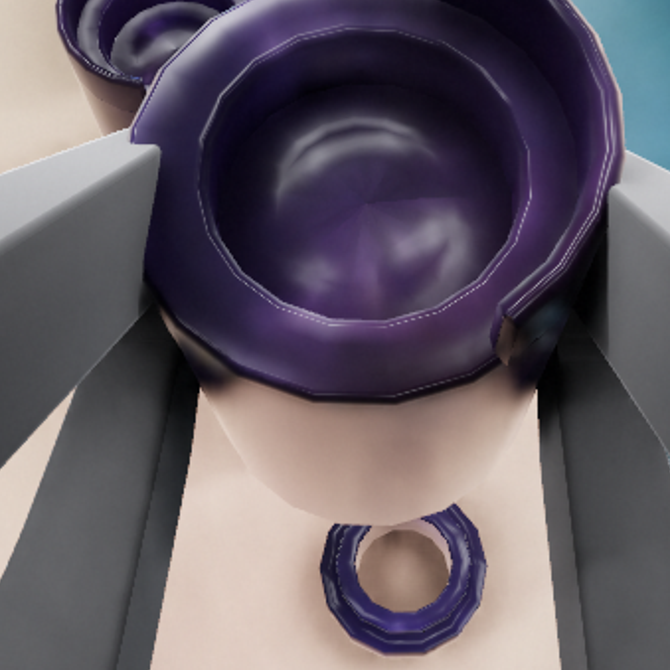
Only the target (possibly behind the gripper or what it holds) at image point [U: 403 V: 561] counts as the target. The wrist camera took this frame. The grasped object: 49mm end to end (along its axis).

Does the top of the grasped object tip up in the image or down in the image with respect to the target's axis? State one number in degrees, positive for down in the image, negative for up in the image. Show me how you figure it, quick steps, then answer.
Bottom at (372, 369)
30 mm back along its center line: (367, 248)
If it were straight, that would be at (365, 225)
The difference has a component of 23.1 px down in the image
At about 12.13 px/mm, that's 23.1 / 12.13 = 1.9 mm
Its top leans asin(1.9 / 30) = 4° that way, so its bottom points up in the image
=> 4

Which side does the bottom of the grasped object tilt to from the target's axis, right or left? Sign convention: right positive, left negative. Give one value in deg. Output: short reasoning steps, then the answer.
Bottom at (372, 369)
30 mm back along its center line: (367, 248)
If it were straight, that would be at (365, 225)
The difference has a component of 2.7 px right
At about 13.64 px/mm, that's 2.7 / 13.64 = 0.2 mm
Its top leans asin(0.2 / 30) = 0° that way
=> 0

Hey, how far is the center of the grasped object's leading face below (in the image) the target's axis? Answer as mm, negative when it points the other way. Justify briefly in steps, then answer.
Bottom at (372, 369), target at (403, 561)
Gap along the axis ≈ 65.7 mm
Pushed straight on, it lands at (380, 524)
Its miss has a component of 36.4 px up in the image
Scale that way ≈ 6.78 px/mm
Offset = 36.4 / 6.78 = 5.4 mm
=> -5.4
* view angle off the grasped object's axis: 17 degrees
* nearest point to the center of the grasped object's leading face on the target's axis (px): (408, 422)
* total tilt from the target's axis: 4 degrees
